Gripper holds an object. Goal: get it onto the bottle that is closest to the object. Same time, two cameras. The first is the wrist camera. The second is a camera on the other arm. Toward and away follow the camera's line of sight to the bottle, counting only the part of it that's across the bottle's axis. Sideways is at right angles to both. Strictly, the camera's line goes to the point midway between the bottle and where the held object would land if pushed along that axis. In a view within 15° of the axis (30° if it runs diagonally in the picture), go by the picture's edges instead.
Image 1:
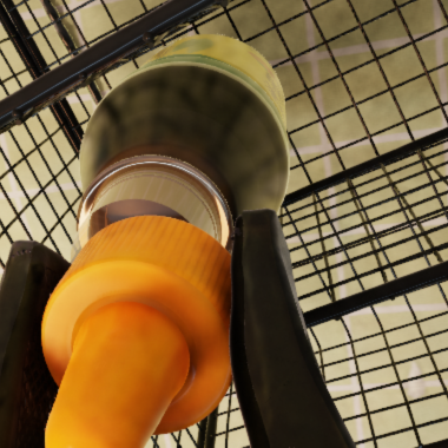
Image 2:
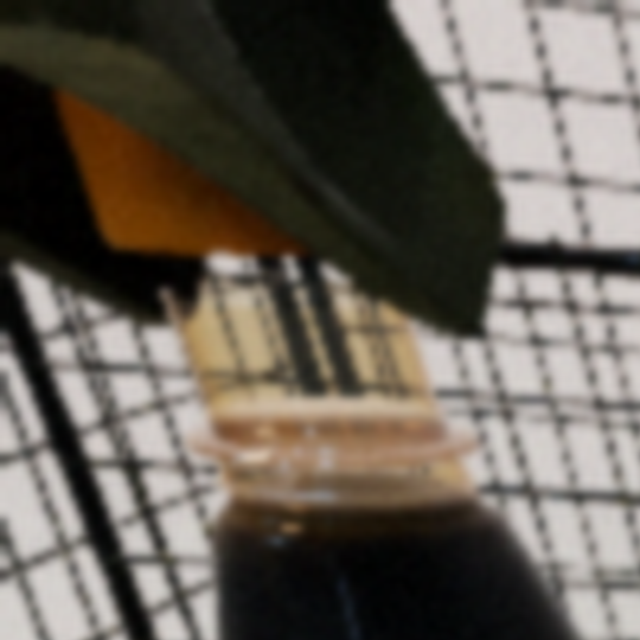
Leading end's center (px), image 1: (157, 300)
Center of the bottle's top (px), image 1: (150, 238)
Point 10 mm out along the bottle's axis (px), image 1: (142, 257)
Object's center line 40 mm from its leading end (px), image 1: (91, 441)
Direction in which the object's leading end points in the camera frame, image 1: [0.27, -0.31, 0.91]
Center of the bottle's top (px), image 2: (327, 414)
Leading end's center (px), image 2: (267, 245)
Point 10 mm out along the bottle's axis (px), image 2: (297, 328)
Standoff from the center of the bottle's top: 19.9 mm
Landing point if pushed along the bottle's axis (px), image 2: (329, 422)
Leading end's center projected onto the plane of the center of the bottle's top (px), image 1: (172, 256)
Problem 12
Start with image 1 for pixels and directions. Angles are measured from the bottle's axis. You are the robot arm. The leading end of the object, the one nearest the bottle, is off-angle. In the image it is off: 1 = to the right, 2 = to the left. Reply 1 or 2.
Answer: 1
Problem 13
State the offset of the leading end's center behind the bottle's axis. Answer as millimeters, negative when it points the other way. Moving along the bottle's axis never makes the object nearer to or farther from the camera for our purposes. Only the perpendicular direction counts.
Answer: 2.0
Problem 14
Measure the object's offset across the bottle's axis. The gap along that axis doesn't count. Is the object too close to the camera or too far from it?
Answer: Too far
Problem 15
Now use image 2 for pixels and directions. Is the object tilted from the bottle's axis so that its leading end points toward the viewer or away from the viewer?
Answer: Toward
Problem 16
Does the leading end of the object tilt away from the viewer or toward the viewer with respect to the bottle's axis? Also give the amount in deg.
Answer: Toward, 2.7 degrees
